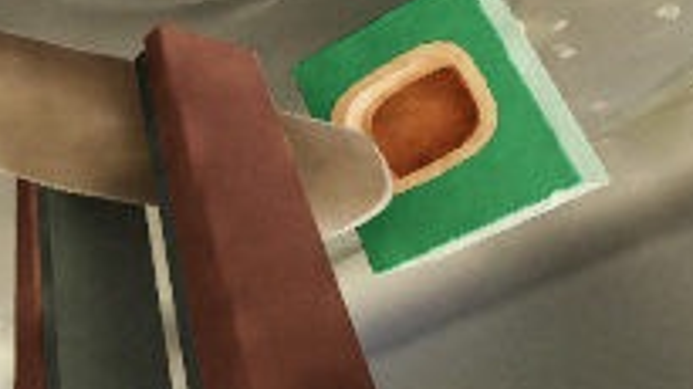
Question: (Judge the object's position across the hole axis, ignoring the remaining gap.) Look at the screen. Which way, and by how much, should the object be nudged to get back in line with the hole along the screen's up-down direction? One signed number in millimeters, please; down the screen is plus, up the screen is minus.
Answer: -15 mm
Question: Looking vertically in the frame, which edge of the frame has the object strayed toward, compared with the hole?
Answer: The bottom edge
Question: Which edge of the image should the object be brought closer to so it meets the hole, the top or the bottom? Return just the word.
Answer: top
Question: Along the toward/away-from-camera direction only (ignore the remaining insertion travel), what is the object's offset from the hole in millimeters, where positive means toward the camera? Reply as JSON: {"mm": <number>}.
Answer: {"mm": -8}
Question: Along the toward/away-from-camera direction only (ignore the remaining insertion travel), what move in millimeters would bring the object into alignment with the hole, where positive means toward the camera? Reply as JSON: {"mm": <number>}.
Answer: {"mm": 8}
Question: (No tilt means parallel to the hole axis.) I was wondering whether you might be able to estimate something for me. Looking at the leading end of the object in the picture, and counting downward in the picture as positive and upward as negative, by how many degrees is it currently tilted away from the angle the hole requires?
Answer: +8°
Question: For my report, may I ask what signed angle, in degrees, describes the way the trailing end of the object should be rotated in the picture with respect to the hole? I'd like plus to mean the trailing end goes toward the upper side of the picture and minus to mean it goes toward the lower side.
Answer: -8°
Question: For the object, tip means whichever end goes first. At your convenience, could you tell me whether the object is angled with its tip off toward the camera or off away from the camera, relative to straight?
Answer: Toward
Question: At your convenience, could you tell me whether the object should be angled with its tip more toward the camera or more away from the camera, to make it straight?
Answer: Away
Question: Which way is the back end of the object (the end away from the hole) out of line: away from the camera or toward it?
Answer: Away from the camera
